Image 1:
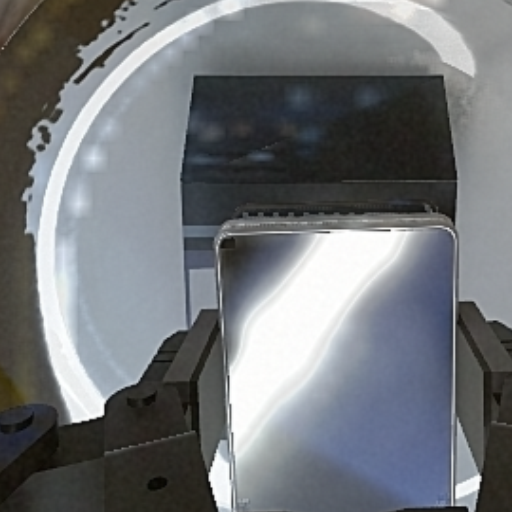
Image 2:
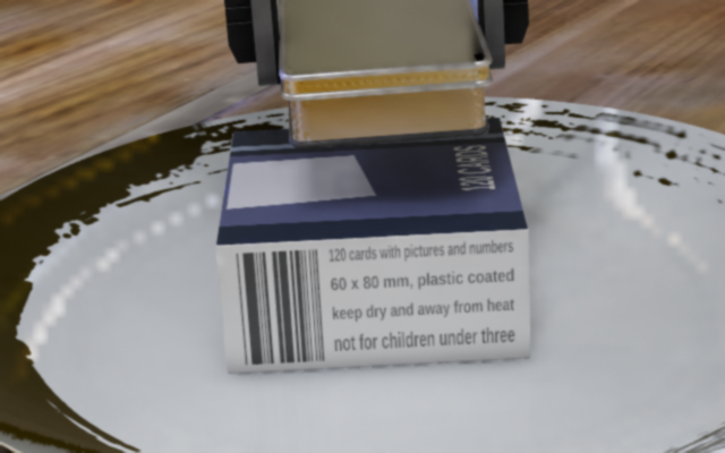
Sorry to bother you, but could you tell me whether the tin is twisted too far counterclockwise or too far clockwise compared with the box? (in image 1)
Counterclockwise
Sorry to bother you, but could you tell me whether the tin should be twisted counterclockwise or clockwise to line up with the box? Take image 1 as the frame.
Clockwise
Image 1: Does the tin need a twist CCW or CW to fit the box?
It needs a 1.8° twist CW.
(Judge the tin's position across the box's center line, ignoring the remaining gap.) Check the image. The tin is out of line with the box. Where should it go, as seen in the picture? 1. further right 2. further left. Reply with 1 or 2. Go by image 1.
2
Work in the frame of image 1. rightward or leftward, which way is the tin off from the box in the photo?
rightward
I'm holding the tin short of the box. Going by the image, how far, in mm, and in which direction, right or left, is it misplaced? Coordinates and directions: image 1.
5 mm, right
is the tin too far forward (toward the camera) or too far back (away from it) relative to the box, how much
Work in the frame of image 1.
too far forward, 5 mm
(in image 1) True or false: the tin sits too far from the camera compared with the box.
False
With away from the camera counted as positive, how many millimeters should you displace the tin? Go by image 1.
5 mm
